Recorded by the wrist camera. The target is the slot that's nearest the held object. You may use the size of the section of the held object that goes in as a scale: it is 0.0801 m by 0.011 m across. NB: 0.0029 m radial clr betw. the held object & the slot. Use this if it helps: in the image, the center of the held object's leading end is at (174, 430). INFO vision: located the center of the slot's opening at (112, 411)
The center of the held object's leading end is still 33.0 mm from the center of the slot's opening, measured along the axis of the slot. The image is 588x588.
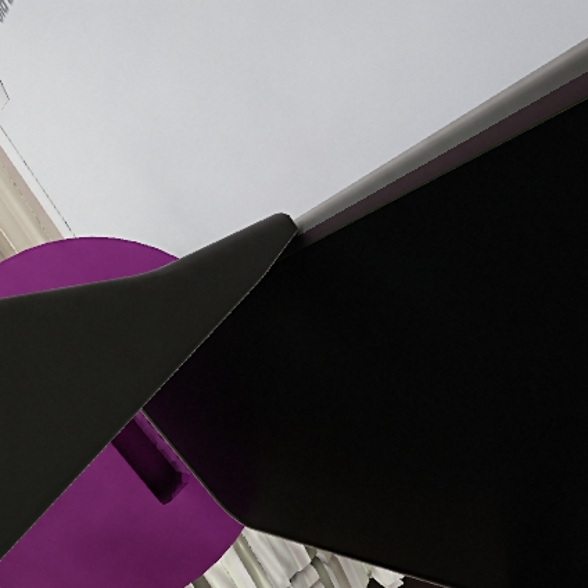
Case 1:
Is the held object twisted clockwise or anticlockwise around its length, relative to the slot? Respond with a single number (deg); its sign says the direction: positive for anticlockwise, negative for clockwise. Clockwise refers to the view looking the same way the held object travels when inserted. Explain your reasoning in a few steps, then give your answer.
Across its leading end, its midline runs from (112, 356) to (233, 501)
Matched to the slot, that would run from (114, 355) to (231, 503)
So it's rolled about 1° anticlockwise
So: 1
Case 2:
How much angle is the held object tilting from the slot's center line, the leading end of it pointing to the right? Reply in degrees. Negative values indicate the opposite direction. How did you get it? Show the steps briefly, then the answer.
Leading end at (174, 430)
50 mm back along its center line: (256, 428)
If it were straight, that would be at (241, 429)
The difference has a component of 15.2 px to the right
At about 3.52 px/mm, that's 15.2 / 3.52 = 4.3 mm
Its back end leans asin(4.3 / 50) = 5° that way, so its leading end points to the left
So: -5
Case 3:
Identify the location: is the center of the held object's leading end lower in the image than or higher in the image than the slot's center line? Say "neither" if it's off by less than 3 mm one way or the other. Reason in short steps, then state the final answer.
Leading end at (174, 430), slot at (112, 411)
Gap along the axis ≈ 33.0 mm
Pushed straight in, it lands at (146, 431)
Its miss has a component of 19.4 px toward the bottom of the picture
Scale that way ≈ 2.51 px/mm
Offset = 19.4 / 2.51 = 7.7 mm
So: Lower
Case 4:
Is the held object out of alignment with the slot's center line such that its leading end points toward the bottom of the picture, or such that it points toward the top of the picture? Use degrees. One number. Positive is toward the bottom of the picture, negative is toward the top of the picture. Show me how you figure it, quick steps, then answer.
Leading end at (174, 430)
50 mm back along its center line: (256, 428)
If it were straight, that would be at (241, 429)
The difference has a component of 1.2 px toward the top of the picture
At about 4.02 px/mm, that's 1.2 / 4.02 = 0.3 mm
Its back end leans asin(0.3 / 50) = 0° that way
So: 0
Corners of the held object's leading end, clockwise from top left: (101, 366), (123, 346), (242, 491), (224, 513)
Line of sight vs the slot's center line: 13°
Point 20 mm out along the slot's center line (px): (124, 409)
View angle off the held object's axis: 25°
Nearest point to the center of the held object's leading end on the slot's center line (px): (134, 407)
